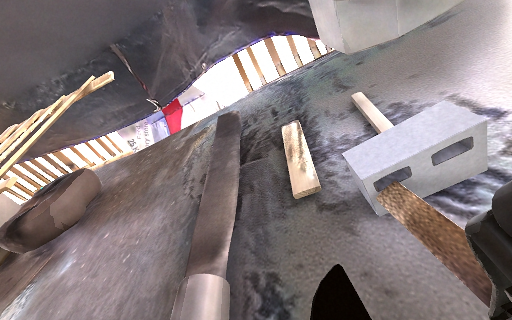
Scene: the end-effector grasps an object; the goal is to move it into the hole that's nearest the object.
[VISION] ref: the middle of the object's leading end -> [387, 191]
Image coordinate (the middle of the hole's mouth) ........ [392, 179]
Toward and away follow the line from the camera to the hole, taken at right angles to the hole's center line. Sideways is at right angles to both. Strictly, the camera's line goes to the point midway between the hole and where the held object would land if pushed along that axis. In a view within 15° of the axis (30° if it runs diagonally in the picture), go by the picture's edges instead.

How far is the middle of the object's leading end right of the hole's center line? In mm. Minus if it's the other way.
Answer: -6.4
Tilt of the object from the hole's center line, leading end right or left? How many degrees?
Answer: 8° left
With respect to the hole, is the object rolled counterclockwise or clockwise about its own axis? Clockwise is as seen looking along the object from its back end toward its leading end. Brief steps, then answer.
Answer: Across its leading end, its midline runs from [377, 200] to [397, 181]
Matched to the hole, that would run from [375, 198] to [399, 184]
So it's rolled about 18° counterclockwise
=> counterclockwise
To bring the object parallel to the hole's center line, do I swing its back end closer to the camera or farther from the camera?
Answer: farther
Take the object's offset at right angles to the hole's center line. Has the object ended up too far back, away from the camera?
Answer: Yes
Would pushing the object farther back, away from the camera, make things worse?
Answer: Yes
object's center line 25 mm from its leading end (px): [423, 221]
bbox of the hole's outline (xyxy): [375, 168, 409, 190]
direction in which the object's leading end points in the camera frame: [-0.16, -0.44, 0.88]
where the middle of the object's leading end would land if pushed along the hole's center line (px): [385, 189]
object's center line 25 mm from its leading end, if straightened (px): [416, 226]
